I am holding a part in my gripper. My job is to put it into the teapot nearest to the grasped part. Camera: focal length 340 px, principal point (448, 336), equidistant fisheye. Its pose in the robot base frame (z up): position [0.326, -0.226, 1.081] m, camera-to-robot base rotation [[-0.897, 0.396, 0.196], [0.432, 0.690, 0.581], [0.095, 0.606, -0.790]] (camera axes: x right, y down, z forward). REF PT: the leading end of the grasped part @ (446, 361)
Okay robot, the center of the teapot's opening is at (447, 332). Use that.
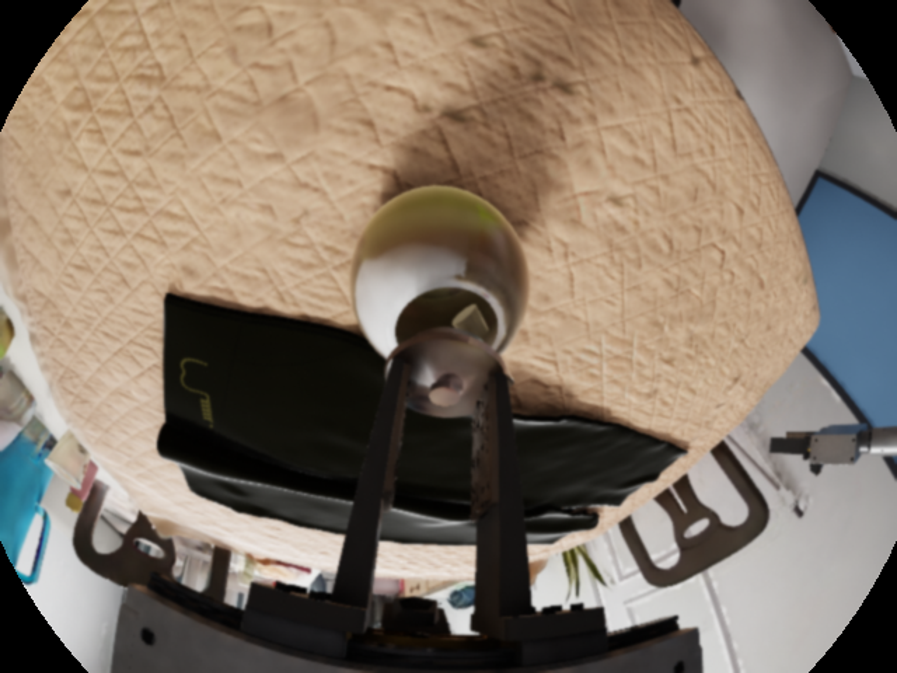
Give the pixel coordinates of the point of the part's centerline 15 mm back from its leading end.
(444, 391)
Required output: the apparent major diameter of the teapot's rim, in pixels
103 px
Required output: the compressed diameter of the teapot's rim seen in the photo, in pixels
83 px
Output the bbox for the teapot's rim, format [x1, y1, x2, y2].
[395, 287, 498, 370]
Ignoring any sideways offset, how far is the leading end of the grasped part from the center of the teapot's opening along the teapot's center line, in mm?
4.6 mm
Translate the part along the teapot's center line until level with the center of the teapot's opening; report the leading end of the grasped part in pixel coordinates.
(445, 353)
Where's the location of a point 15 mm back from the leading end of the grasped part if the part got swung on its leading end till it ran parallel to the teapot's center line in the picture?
(450, 389)
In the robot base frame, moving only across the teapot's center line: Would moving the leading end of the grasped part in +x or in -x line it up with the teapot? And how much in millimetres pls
-x, 5.1 mm
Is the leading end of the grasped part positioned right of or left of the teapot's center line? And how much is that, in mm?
Left, 1.8 mm
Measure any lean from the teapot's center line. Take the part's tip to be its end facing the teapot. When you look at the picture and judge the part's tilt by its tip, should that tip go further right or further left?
The tip should go further left.
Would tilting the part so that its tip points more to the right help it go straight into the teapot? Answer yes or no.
no
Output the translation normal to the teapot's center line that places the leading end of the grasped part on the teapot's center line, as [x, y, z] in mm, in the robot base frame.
[-5.1, -9.1, 0.0]
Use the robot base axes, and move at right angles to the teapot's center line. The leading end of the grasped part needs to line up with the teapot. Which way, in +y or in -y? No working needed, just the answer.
-y
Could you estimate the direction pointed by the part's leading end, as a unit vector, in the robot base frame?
[-0.16, -0.02, -0.99]
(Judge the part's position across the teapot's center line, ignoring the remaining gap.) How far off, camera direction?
10.3 mm too far from the camera.
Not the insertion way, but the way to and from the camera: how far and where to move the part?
10.3 mm closer to the camera
